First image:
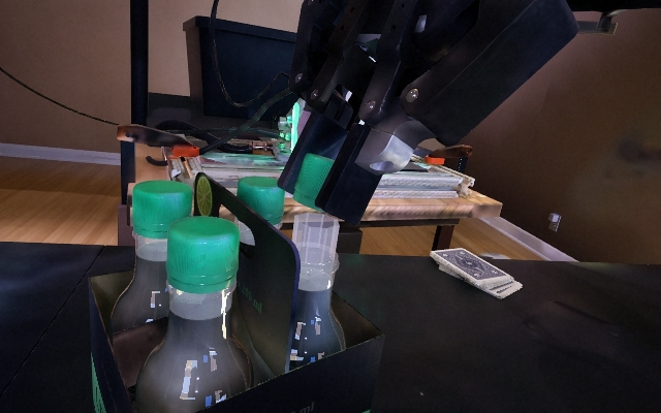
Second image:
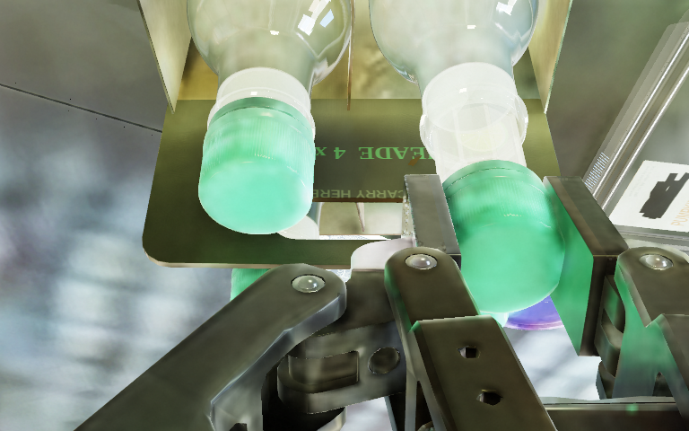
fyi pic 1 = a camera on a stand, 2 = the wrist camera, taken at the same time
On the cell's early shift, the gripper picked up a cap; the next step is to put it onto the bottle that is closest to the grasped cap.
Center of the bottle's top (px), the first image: (316, 220)
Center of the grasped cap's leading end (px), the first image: (319, 206)
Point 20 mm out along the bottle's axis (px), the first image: (322, 177)
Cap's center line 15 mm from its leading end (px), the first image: (330, 173)
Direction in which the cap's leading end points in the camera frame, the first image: [-0.30, 0.94, 0.16]
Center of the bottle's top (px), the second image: (483, 186)
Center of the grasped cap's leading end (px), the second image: (489, 207)
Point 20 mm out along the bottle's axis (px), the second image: (496, 256)
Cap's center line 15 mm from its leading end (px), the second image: (499, 251)
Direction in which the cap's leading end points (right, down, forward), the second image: [0.01, -0.60, 0.80]
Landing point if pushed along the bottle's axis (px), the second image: (485, 184)
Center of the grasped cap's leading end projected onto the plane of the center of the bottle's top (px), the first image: (317, 220)
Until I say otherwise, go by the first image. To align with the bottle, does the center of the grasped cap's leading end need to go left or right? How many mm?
0.4 mm left
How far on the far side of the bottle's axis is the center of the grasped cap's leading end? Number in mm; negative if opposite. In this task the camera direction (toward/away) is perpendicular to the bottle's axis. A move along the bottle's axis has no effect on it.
+0.1
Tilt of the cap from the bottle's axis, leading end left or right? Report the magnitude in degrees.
10° left
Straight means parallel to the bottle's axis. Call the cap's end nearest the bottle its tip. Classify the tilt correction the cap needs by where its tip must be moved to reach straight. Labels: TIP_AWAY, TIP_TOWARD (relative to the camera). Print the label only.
TIP_AWAY
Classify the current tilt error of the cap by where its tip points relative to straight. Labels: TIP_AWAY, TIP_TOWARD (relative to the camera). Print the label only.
TIP_TOWARD
